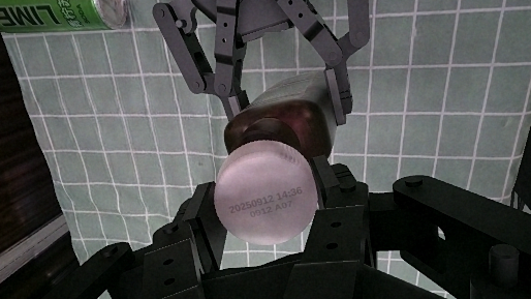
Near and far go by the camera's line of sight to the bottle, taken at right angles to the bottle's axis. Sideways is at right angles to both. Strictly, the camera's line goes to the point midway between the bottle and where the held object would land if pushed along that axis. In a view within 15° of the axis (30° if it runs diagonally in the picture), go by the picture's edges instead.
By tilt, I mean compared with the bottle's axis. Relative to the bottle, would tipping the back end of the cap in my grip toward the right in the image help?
No
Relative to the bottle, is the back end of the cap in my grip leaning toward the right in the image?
Yes
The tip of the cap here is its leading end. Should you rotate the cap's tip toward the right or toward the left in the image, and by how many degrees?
Toward the right, 13°
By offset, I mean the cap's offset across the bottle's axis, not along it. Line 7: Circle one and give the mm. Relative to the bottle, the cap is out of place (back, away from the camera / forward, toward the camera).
Forward, toward the camera, 6.4 mm
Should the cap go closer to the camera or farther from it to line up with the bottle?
Farther
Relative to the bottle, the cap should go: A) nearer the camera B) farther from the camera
B
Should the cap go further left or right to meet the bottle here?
left
